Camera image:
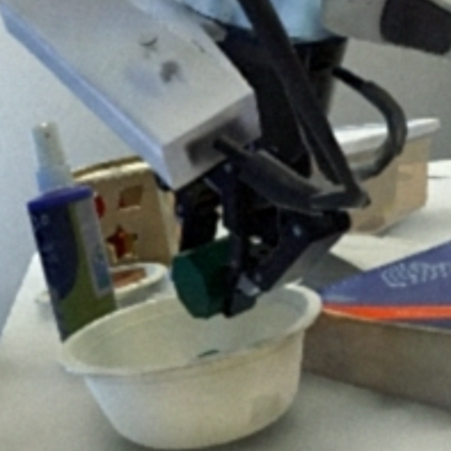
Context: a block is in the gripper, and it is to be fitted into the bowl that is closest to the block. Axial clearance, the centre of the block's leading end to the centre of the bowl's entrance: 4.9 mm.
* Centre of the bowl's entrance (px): (187, 322)
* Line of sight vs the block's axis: 77 degrees
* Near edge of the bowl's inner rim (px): (190, 359)
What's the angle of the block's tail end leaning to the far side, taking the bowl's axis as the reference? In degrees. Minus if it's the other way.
1
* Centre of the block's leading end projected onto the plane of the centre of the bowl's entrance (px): (229, 314)
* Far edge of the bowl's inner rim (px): (185, 294)
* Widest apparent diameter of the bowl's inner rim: 242 px
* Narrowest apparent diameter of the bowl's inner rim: 64 px
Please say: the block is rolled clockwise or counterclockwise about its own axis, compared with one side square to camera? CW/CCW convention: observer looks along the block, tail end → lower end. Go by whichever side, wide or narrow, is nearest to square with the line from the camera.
Counterclockwise
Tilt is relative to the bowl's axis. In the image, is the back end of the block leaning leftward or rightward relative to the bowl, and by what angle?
Leftward, 6°
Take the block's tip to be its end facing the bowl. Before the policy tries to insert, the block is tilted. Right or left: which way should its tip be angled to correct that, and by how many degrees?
Left, 6 degrees
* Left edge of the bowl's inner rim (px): (69, 346)
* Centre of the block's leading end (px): (228, 306)
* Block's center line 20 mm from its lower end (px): (218, 273)
